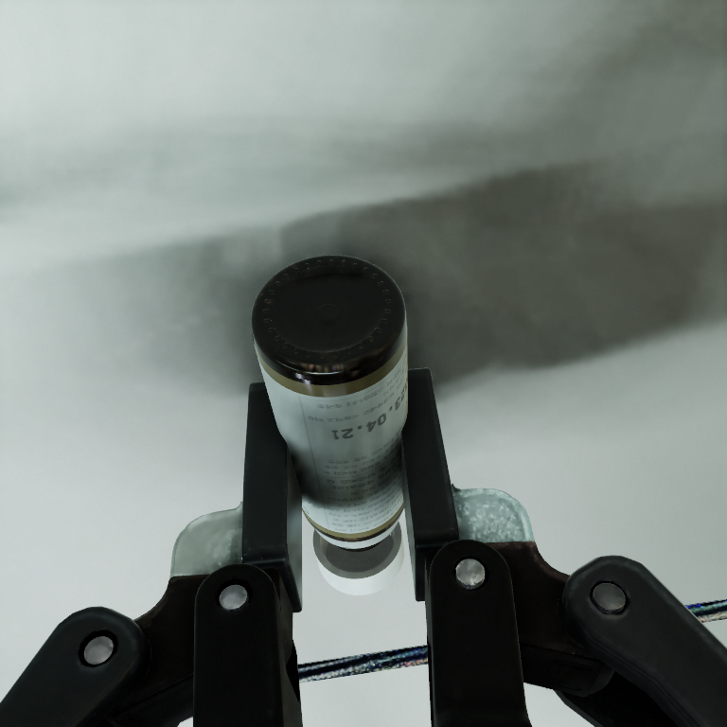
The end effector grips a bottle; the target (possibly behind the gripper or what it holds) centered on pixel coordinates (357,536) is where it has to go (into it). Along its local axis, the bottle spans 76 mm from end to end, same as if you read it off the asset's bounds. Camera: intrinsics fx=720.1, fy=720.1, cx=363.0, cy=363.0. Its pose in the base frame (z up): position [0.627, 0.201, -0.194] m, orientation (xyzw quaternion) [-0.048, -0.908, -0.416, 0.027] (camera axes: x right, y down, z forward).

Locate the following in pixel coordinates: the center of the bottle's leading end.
[357, 519]

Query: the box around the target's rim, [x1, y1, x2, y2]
[320, 503, 394, 571]

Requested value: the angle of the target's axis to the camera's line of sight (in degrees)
28

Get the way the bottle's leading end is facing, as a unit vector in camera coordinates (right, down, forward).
[0.05, 0.59, 0.80]

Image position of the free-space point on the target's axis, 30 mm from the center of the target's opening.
[342, 469]

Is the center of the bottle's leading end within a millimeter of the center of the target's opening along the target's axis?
no

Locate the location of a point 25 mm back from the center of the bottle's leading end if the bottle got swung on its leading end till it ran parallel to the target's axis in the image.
[345, 461]

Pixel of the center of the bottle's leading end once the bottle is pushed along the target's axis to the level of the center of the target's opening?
[359, 530]

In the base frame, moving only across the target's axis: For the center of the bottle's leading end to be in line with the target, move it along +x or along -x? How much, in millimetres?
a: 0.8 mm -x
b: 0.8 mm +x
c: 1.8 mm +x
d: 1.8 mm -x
b

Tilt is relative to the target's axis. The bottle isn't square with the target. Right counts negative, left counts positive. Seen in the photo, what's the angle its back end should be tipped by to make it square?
2°

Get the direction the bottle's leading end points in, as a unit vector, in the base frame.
[0.01, 1.00, -0.08]

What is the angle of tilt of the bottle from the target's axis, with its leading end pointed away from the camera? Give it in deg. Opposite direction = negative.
+5

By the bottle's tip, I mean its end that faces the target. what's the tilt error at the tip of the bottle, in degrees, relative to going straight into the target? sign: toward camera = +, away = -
-5°

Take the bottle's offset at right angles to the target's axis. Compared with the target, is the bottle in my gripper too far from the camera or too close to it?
It's too far from the camera.

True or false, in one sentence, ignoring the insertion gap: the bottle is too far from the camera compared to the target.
True, it is too far from the camera.

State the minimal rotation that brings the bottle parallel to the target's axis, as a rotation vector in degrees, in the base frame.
[4, 0, 2]

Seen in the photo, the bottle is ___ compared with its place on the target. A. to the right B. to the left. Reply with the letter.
A

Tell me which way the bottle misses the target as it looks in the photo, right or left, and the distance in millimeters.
Right, 0.9 millimeters
